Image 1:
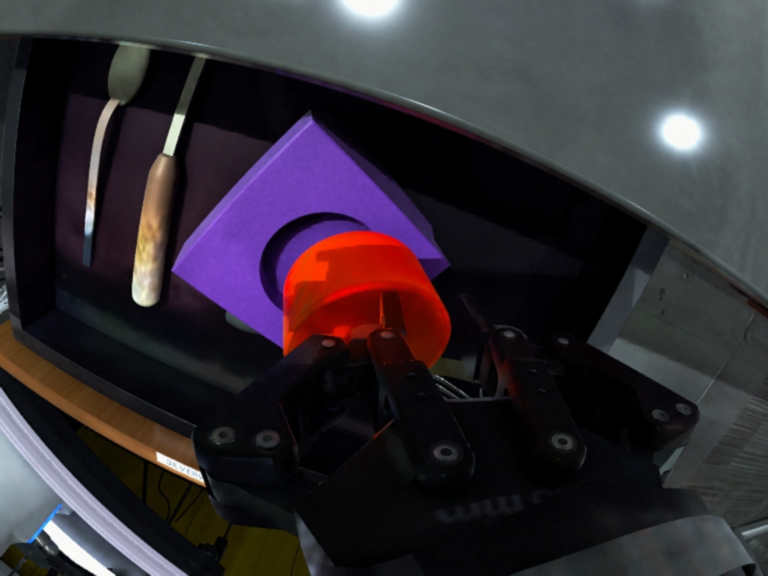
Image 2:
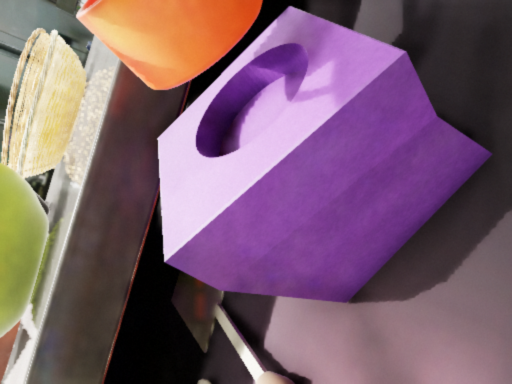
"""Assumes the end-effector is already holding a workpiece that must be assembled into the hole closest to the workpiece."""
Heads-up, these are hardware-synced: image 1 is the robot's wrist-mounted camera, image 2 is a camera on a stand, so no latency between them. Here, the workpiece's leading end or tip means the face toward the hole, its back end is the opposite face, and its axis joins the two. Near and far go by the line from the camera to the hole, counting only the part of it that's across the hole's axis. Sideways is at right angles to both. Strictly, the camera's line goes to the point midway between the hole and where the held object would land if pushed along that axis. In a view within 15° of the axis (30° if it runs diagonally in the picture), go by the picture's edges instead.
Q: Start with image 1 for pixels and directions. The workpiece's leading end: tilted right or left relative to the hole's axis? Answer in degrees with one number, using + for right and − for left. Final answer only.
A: -1
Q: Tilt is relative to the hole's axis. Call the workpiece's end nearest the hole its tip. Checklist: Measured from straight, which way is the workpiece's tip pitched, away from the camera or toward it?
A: The tip is pitched 7° toward the camera.
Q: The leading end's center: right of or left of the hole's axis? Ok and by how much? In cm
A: right, 1.14 cm
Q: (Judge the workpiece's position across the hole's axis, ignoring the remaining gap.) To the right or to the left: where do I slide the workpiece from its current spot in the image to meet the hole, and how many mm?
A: To the left, 11.4 mm
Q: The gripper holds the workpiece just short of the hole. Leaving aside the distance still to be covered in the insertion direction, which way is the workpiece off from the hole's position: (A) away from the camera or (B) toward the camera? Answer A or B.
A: B
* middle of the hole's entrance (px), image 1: (323, 271)
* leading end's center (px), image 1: (353, 287)
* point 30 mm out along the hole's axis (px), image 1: (329, 310)
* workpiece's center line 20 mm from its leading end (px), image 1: (362, 322)
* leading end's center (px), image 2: (204, 41)
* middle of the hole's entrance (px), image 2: (246, 98)
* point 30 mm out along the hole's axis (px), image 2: (193, 41)
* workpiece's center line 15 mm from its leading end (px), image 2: (179, 7)
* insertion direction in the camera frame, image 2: [0.63, 0.52, 0.58]
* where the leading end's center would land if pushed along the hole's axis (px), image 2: (244, 85)
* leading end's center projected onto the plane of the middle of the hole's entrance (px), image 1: (346, 257)
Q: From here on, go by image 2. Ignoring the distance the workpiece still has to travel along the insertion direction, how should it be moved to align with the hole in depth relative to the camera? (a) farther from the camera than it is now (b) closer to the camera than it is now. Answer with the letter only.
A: b
